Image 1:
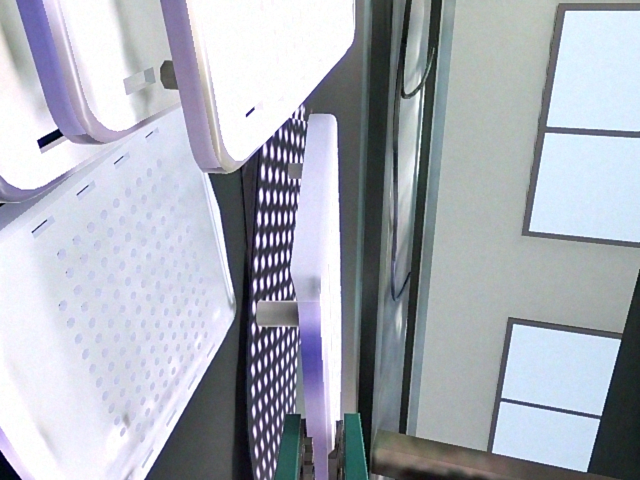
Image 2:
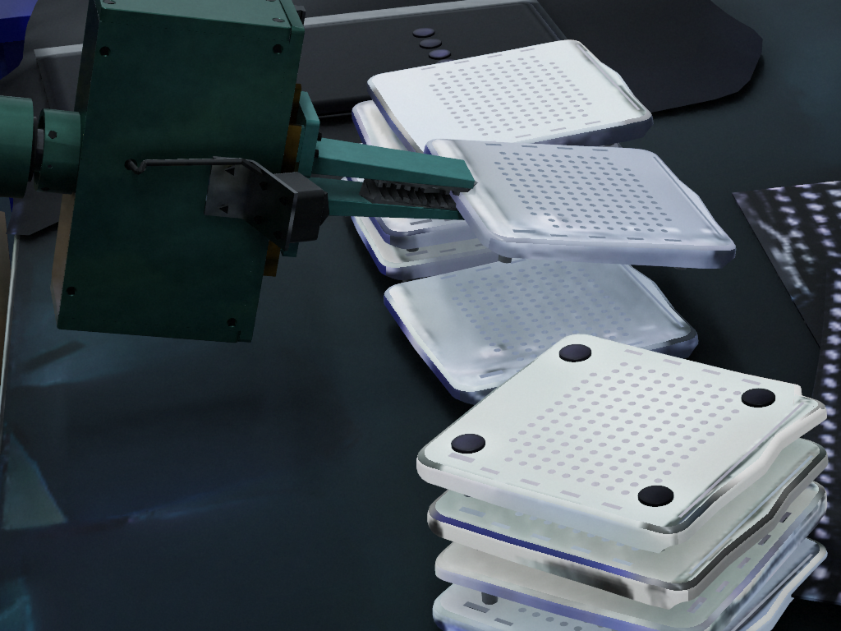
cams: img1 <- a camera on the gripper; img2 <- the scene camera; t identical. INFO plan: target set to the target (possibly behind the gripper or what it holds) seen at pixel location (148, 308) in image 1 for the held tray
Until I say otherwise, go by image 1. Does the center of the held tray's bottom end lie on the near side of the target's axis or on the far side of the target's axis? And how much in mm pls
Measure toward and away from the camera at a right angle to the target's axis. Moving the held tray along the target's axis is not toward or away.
Far side, 17 mm
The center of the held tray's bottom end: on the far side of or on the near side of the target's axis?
Far side
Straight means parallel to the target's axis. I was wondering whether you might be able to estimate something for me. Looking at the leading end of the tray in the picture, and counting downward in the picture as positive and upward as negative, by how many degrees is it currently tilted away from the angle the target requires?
+9°
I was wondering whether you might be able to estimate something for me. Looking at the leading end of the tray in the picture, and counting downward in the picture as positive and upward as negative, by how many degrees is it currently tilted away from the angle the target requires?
+9°
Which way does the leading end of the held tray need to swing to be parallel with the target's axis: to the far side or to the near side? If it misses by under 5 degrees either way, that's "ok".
Far side
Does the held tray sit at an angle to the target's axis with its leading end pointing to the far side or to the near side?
Near side
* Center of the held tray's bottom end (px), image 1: (285, 324)
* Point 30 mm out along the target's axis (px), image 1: (227, 321)
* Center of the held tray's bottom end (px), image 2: (566, 226)
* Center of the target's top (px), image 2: (537, 310)
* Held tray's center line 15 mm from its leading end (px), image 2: (571, 196)
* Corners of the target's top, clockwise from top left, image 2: (376, 287), (608, 234), (706, 334), (458, 393)
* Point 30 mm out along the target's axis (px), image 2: (533, 252)
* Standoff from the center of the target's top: 45 mm
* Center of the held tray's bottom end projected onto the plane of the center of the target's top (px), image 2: (571, 313)
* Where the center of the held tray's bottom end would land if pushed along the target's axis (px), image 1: (173, 305)
